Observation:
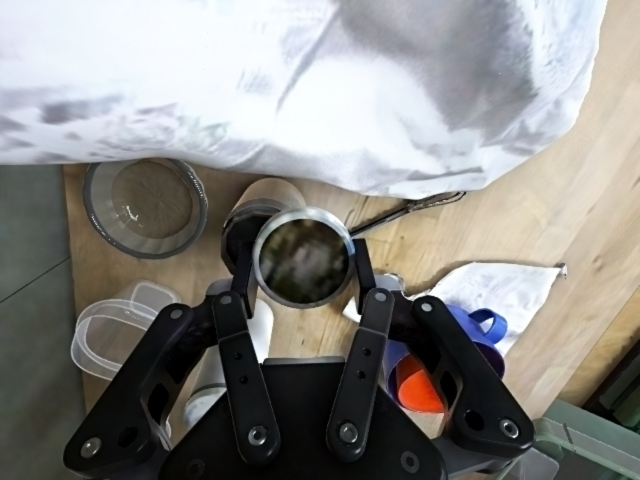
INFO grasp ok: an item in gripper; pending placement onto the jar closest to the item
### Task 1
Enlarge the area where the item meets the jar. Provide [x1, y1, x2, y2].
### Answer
[140, 100, 420, 380]
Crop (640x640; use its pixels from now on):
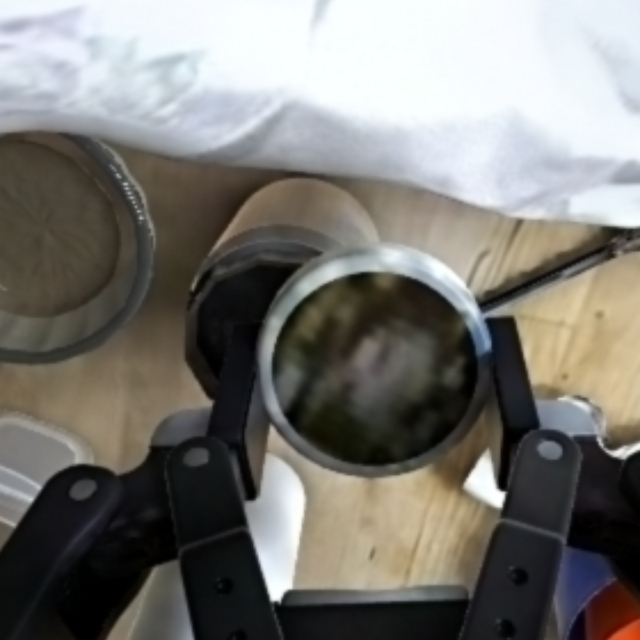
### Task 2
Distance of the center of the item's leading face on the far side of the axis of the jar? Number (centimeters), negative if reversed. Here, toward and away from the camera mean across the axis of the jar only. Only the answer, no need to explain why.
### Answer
-0.93
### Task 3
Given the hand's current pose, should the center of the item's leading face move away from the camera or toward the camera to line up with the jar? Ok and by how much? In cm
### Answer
away, 0.93 cm
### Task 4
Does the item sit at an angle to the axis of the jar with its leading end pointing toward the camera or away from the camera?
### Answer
away
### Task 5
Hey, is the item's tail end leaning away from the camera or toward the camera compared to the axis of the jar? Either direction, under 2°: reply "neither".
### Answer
toward
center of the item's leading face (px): [375, 353]
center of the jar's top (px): [277, 347]
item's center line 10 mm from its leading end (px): [376, 369]
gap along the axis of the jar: 1.53 cm
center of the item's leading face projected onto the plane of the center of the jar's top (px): [375, 326]
